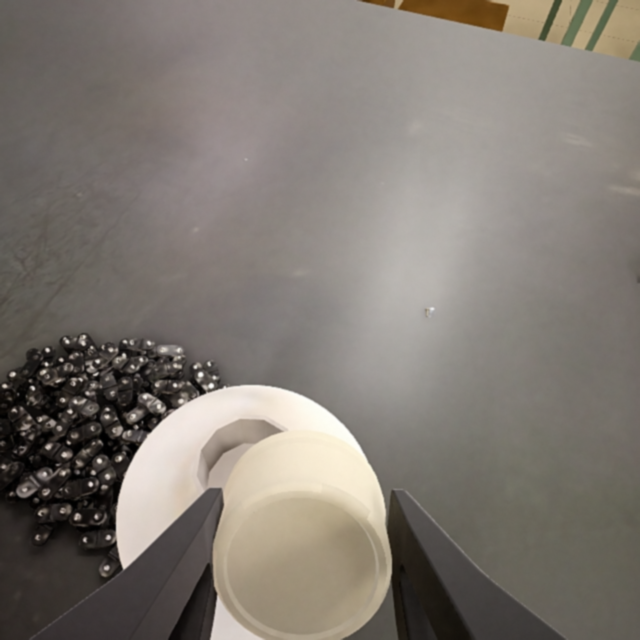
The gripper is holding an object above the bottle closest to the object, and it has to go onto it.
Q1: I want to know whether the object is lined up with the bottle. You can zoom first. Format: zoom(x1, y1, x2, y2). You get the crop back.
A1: zoom(150, 280, 510, 640)
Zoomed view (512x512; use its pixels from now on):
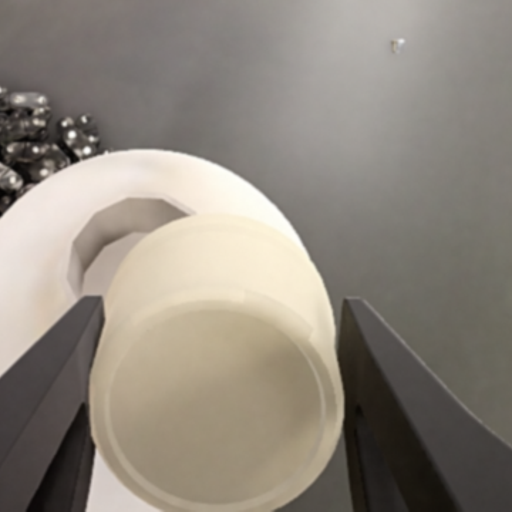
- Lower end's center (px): (218,318)
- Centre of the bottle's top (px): (138,261)
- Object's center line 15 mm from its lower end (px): (216,369)
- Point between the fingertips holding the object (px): (223,327)
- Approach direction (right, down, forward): [-0.07, 0.59, 0.81]
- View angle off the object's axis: 29 degrees
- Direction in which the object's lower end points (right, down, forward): [-0.01, -0.13, 0.99]
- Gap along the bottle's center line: 15.9 mm
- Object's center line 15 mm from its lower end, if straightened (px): (222,293)
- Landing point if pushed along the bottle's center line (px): (215,340)
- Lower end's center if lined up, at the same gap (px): (133,233)
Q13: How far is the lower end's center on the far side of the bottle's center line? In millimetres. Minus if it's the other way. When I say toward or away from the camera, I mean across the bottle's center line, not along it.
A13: -17.1
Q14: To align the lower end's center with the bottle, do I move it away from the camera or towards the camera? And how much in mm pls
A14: 17.1 mm away
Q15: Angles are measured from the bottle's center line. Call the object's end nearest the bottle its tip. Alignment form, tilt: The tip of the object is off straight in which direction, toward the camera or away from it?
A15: The tip is off straight by 43° away from the camera.
